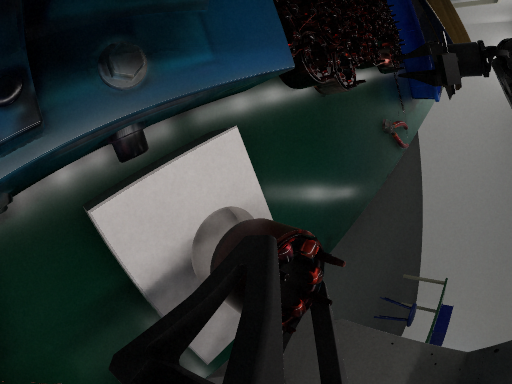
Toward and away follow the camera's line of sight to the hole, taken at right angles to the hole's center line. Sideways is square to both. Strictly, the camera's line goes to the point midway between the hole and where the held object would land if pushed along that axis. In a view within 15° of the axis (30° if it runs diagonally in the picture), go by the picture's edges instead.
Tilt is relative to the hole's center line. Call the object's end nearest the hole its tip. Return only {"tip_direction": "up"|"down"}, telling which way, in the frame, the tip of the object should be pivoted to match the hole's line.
{"tip_direction": "down"}
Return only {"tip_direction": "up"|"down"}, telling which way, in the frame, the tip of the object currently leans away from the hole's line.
{"tip_direction": "up"}
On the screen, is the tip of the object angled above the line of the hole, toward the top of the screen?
Yes
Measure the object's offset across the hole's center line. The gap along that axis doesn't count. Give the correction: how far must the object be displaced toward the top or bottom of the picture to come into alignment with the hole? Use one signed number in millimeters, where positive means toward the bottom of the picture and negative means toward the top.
-2.8 mm
